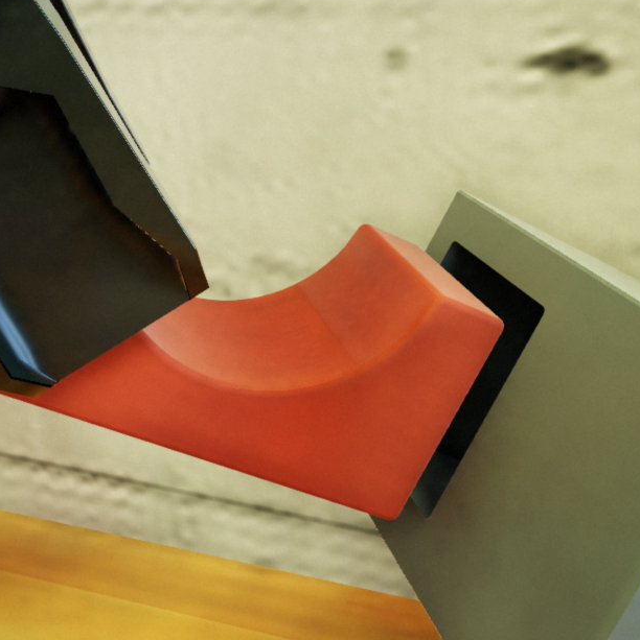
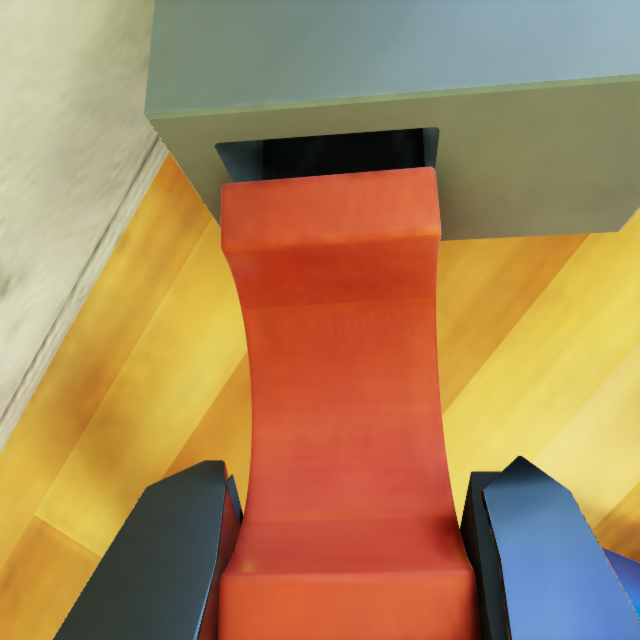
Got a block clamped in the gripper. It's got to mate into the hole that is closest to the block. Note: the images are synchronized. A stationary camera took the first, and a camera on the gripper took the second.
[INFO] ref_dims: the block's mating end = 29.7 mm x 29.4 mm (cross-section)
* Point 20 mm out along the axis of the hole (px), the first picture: (314, 313)

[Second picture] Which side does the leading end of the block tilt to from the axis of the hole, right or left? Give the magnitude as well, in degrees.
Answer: 2 deg left
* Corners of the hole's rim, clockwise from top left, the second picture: (212, 143), (440, 126), (428, 226), (261, 235)

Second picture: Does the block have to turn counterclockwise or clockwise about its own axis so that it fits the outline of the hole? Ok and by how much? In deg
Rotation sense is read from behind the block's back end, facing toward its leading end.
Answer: 1 deg counterclockwise
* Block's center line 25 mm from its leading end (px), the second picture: (341, 371)
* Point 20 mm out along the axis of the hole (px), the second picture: (336, 311)
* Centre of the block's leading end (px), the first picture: (409, 375)
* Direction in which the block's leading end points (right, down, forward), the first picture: [0.85, 0.37, 0.37]
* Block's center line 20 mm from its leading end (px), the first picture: (281, 323)
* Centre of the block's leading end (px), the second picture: (333, 217)

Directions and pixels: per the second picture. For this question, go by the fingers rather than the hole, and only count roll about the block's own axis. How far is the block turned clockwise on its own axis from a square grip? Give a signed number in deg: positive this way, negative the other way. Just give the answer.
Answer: -1
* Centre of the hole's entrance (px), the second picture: (335, 190)

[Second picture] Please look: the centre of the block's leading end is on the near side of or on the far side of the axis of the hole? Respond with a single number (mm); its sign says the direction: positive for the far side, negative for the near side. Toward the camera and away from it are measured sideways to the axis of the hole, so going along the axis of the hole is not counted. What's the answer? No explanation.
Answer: 3

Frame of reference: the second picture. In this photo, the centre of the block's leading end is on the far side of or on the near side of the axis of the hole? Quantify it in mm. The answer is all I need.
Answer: 3 mm to the far side
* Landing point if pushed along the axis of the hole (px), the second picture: (333, 198)
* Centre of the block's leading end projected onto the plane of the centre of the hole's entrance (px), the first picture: (430, 384)

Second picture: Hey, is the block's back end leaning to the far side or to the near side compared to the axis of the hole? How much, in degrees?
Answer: 1 deg to the far side
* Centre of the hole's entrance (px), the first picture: (441, 368)
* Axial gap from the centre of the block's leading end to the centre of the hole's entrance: 3 mm
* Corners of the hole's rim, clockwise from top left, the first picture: (453, 239), (546, 308), (427, 521), (356, 417)

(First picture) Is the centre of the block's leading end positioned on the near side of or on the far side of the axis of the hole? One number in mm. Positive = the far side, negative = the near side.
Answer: 1
